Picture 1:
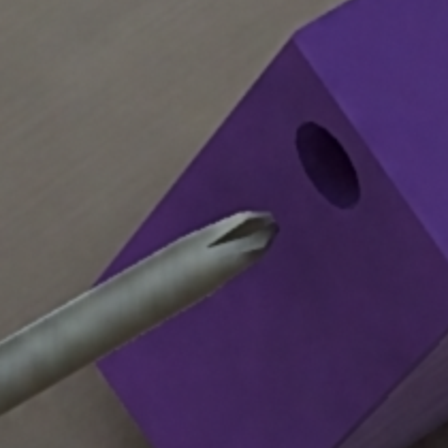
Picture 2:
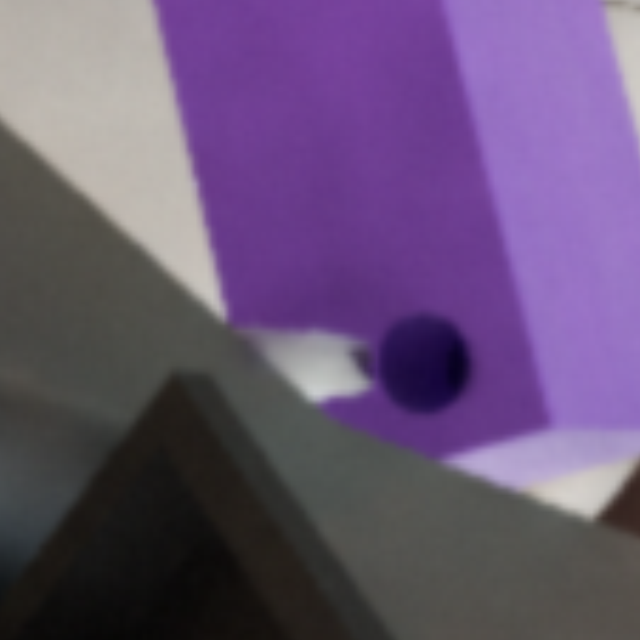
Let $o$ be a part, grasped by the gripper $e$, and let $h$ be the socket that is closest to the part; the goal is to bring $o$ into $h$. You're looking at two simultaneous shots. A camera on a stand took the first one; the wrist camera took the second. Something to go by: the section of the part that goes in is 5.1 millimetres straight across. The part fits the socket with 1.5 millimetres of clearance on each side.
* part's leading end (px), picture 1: (273, 221)
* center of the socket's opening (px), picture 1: (327, 165)
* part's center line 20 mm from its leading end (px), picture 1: (81, 332)
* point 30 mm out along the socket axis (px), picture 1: (42, 337)
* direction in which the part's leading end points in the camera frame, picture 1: [0.76, -0.44, 0.48]
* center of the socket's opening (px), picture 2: (423, 363)
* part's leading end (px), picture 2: (365, 367)
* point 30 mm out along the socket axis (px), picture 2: (239, 351)
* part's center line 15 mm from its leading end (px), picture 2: (276, 362)
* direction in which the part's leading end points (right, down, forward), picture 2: [0.55, 0.10, 0.83]
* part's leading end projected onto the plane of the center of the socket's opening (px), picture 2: (405, 370)
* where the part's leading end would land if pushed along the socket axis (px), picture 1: (339, 181)

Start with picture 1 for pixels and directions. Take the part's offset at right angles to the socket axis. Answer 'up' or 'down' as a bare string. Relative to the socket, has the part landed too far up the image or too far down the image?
down
